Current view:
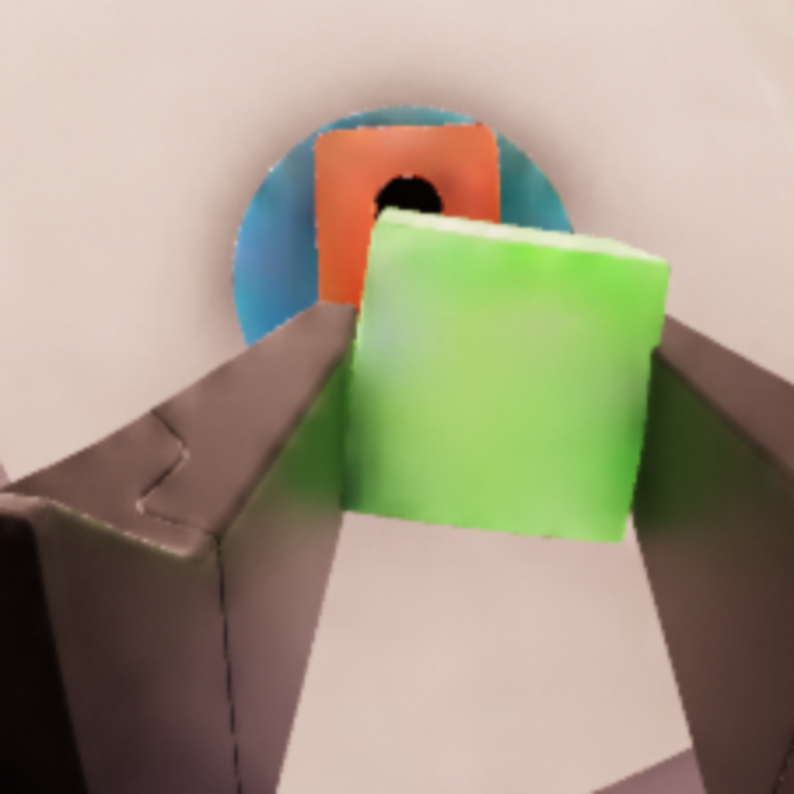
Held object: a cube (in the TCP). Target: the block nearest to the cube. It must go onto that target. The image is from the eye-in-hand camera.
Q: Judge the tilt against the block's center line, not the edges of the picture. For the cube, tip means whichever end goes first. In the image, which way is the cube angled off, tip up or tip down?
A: Tip up
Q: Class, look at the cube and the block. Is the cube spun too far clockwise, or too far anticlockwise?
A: clockwise
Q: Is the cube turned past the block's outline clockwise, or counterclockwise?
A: clockwise
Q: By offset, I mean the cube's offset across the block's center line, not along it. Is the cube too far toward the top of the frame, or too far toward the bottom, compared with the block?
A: Too far toward the bottom
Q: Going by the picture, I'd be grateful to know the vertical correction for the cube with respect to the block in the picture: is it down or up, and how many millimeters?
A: Up, 4.4 mm
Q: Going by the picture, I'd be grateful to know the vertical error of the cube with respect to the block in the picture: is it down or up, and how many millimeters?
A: Down, 4.4 mm
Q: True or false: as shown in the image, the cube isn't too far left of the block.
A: True
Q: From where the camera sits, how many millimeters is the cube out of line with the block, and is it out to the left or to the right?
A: 8.1 mm, to the right
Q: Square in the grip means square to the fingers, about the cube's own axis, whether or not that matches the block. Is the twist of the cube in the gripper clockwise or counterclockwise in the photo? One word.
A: clockwise
